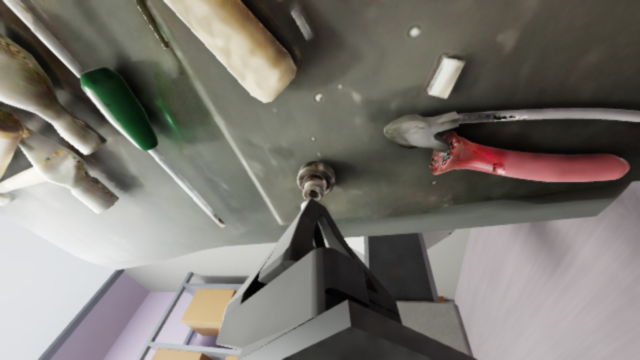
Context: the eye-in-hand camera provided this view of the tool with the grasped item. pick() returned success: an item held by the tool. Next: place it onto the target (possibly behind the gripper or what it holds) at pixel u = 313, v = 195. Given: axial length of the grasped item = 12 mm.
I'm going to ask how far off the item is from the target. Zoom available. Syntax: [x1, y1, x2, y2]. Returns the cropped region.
[280, 140, 380, 240]
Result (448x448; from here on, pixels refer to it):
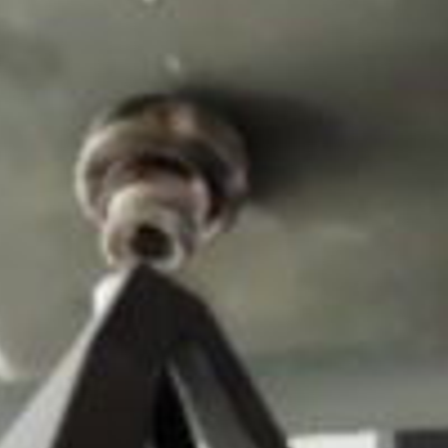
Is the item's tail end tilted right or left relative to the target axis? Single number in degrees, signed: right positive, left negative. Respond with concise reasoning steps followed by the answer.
Leading end at (128, 290)
10 mm back along its center line: (136, 339)
If it were straight, that would be at (117, 336)
The difference has a component of 19.0 px right
At about 6.47 px/mm, that's 19.0 / 6.47 = 2.9 mm
Its tail end leans asin(2.9 / 10) = 17° that way, so its leading end points left
Answer: 17
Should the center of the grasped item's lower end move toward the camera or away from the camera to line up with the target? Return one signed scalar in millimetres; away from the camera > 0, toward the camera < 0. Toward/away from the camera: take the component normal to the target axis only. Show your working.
Leading end at (128, 290), target at (148, 250)
Gap along the axis ≈ 7.9 mm
Pushed straight on, it lands at (136, 257)
Its miss has a component of 9.5 px away from the camera
Scale that way ≈ 4.29 px/mm
Offset = 9.5 / 4.29 = 2.2 mm
Answer: -2.2
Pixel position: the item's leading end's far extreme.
(123, 314)
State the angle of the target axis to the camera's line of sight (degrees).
44 degrees
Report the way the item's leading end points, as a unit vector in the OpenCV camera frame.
[-0.16, -0.67, 0.72]
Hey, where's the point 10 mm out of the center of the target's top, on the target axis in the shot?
(138, 292)
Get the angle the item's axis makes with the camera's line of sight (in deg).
49 degrees
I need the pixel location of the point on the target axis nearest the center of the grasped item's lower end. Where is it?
(140, 283)
